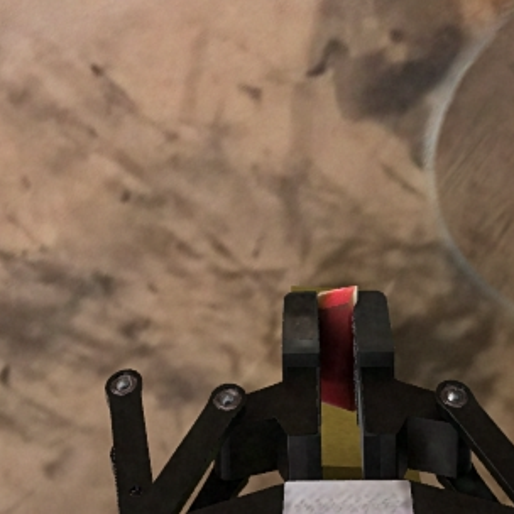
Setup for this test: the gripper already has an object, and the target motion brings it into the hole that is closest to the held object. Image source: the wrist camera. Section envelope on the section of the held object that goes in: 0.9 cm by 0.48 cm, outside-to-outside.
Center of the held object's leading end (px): [338, 404]
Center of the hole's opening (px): [349, 481]
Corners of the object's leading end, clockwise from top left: [325, 392], [360, 403], [353, 416], [317, 405]
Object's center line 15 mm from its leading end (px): [337, 338]
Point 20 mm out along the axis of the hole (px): [352, 385]
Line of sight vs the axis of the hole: 58°

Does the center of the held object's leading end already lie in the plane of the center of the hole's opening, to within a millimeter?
No
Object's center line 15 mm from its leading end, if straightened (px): [341, 333]
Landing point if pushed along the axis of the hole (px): [335, 481]

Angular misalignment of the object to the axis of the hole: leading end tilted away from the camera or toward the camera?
Away

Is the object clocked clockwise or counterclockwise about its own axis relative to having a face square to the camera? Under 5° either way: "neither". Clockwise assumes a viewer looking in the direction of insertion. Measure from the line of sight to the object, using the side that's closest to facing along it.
Clockwise

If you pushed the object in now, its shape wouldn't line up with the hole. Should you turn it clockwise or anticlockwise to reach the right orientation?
Turn it anticlockwise.

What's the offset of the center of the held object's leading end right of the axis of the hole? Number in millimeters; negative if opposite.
-2.9

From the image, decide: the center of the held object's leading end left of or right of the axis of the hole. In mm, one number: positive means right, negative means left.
-2.9

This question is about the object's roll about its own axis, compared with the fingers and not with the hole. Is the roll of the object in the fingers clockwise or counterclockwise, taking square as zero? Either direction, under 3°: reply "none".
Clockwise

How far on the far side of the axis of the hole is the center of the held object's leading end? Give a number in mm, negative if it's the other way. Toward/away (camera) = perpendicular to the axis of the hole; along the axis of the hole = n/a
-0.5
